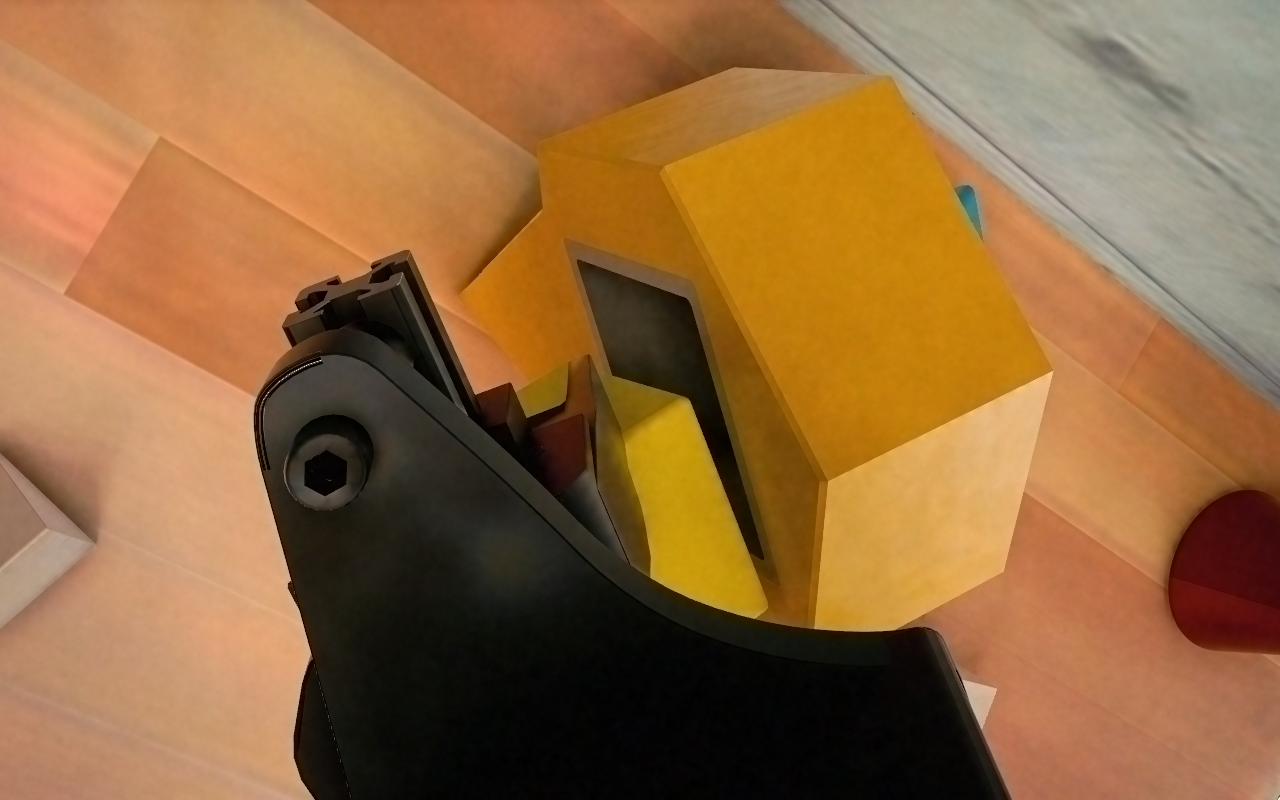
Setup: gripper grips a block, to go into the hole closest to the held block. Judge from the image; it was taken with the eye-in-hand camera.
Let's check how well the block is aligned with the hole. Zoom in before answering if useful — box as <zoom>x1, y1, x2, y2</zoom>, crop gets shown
<zoom>320, 120, 1000, 800</zoom>
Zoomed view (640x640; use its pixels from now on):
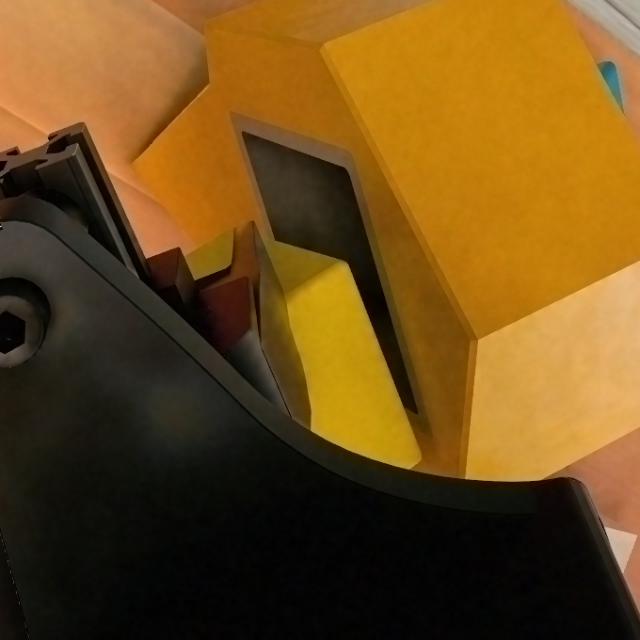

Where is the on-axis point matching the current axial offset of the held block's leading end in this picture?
[297, 279]

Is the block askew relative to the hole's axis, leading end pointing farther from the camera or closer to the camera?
Farther

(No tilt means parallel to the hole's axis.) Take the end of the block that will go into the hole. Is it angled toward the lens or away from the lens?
Away from the lens

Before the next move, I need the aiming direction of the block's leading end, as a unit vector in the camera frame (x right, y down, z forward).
[0.79, -0.48, 0.39]

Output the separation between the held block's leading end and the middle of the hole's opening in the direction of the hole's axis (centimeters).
0.4

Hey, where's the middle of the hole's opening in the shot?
[325, 266]

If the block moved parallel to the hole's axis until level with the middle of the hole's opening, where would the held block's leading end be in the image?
[354, 325]

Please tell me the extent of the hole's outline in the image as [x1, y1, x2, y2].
[240, 130, 419, 416]

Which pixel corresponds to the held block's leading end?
[326, 338]

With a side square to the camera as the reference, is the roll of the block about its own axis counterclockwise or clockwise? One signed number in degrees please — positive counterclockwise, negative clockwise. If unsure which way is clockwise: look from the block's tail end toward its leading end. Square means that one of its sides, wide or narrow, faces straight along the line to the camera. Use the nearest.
-27.0

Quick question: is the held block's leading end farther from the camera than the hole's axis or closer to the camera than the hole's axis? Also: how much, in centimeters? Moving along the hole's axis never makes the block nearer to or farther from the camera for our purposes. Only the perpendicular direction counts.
0.1 cm closer
